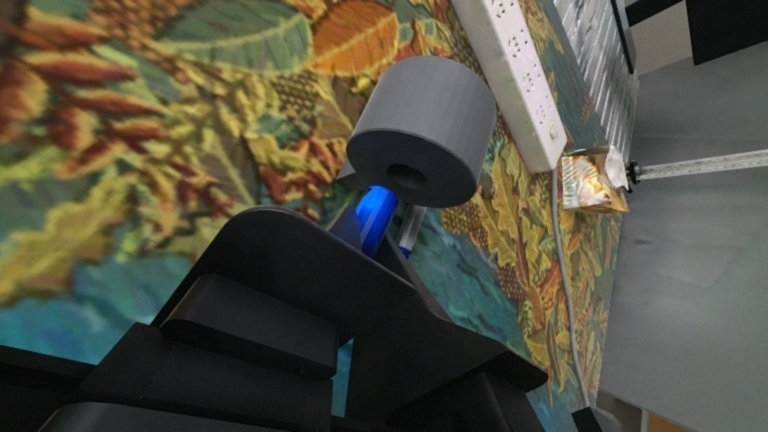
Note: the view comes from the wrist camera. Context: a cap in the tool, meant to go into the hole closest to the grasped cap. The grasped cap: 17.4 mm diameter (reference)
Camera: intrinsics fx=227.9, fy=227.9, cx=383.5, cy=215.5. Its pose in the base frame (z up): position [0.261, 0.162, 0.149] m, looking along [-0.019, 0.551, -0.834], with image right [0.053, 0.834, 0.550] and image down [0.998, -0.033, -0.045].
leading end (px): [383, 196]
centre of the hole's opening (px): [406, 177]
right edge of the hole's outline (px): [427, 185]
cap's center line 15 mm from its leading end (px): [370, 221]
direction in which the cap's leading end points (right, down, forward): [0.40, -0.82, 0.41]
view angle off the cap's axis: 61.5°
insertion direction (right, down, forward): [0.36, -0.89, 0.28]
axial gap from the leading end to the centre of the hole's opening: 13 mm
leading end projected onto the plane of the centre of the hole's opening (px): [392, 174]
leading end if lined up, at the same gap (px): [398, 199]

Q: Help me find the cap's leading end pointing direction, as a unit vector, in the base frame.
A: [-0.81, 0.58, -0.09]

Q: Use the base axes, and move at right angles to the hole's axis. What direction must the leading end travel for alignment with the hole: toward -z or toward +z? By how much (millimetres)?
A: 6 mm +z

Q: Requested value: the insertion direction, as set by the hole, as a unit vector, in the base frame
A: [-0.87, 0.48, 0.00]

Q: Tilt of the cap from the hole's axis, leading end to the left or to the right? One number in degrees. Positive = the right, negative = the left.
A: 3.6

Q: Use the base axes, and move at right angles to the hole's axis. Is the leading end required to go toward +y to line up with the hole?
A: yes

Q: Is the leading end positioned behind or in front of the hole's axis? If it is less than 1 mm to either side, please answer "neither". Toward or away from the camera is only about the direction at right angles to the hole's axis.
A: behind

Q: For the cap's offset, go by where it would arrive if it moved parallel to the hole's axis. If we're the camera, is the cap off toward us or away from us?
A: away from us

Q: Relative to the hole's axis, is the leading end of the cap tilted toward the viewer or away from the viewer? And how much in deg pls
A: 7.7° away
